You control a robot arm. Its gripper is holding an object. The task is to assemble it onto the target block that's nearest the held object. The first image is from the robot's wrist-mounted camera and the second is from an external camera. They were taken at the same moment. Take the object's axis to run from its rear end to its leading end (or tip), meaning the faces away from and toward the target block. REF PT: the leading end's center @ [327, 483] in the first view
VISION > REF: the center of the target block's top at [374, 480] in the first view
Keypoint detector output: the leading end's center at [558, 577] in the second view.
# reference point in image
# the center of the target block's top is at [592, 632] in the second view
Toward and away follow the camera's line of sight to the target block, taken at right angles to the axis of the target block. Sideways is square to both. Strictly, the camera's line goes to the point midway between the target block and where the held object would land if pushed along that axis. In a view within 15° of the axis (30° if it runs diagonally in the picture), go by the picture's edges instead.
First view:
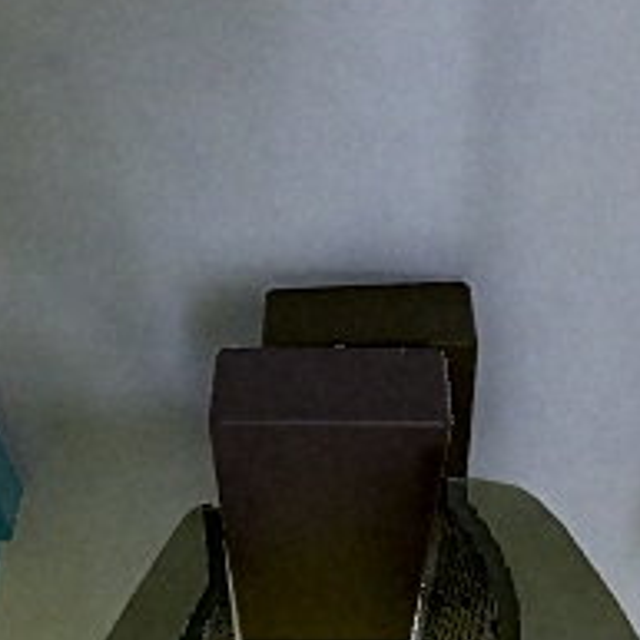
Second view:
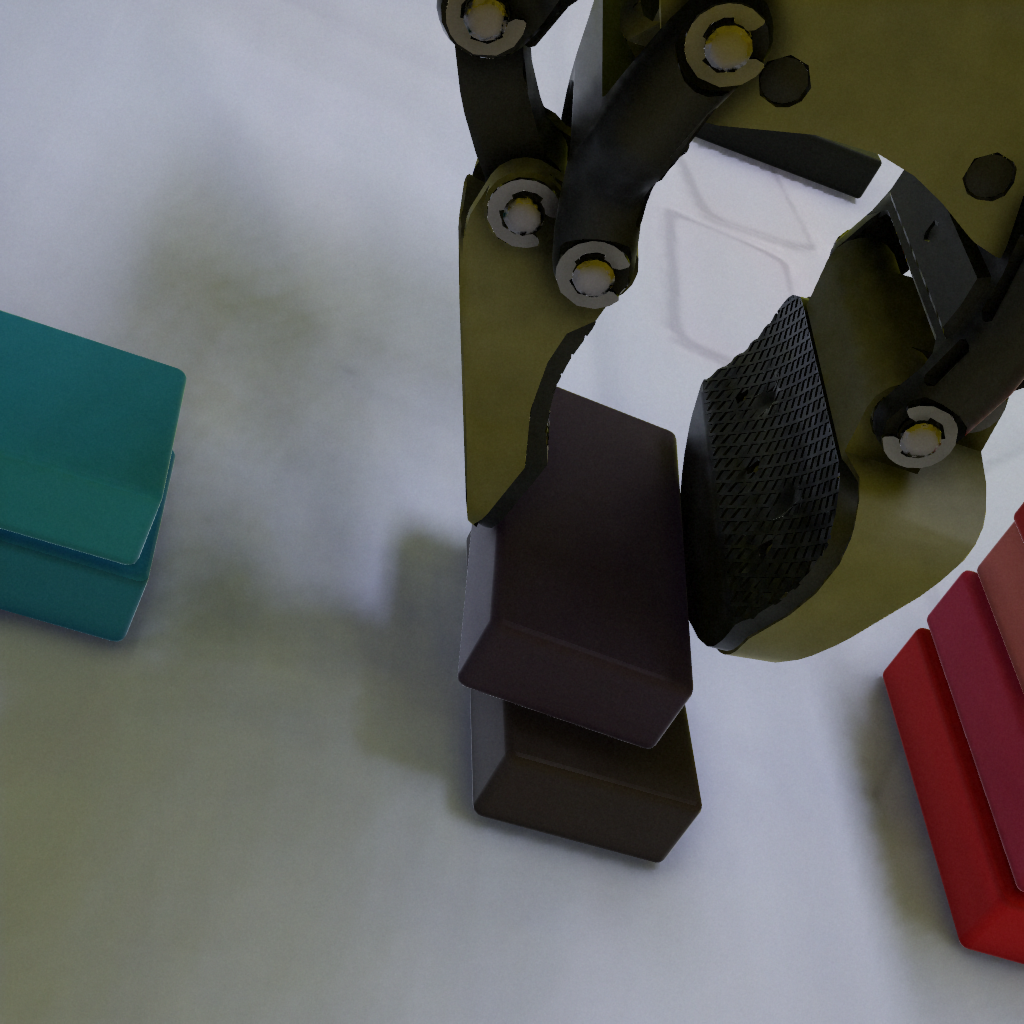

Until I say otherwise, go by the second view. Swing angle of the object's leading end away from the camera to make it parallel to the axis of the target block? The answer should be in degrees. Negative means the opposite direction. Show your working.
Leading end at [558, 577]
10 mm back along its center line: [587, 529]
If it were straight, that would be at [587, 528]
The difference has a component of 0.8 px closer to the camera
At about 3.79 px/mm, that's 0.8 / 3.79 = 0.2 mm
Its rear end leans asin(0.2 / 10) = 1° that way, so its leading end points farther from the camera
=> -1
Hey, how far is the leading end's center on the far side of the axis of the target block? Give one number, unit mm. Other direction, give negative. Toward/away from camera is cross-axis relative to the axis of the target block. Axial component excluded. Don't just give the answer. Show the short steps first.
The second view: leading end at [558, 577], target block at [592, 632]
The first view: leading end at [327, 483], target block at [374, 480]
Let g be the gap along the axis, d the offset away from the second view's camera, and s the offset to the right in the second view
s ≈ -8.5 mm
In the second view it looks 4.2 mm out along the axis: 0.81 g + 0.59 d + 0.01 s = 4.2
In the first view it looks 0.1 mm out along the axis: 0.79 g - 0.56 d + 0.25 s = 0.1
Solving: g = 4.0 mm, d = 1.7 mm
=> 1.7
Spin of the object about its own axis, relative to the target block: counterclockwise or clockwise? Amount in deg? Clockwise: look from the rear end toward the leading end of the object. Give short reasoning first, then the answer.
Across its leading end, its midline runs from [467, 543] to [647, 609]
Matched to the target block, that would run from [467, 548] to [647, 604]
So it's rolled about 4° clockwise
=> Clockwise, 4°
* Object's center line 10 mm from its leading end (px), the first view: [327, 539]
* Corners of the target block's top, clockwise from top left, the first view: [255, 348], [482, 339], [460, 577], [296, 583]
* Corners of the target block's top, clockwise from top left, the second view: [493, 478], [660, 533], [708, 813], [506, 757]
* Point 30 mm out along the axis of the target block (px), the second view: [686, 483]
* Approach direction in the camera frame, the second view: [-0.40, 0.73, 0.56]
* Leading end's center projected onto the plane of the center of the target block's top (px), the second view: [547, 596]
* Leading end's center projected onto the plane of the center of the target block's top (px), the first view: [327, 462]
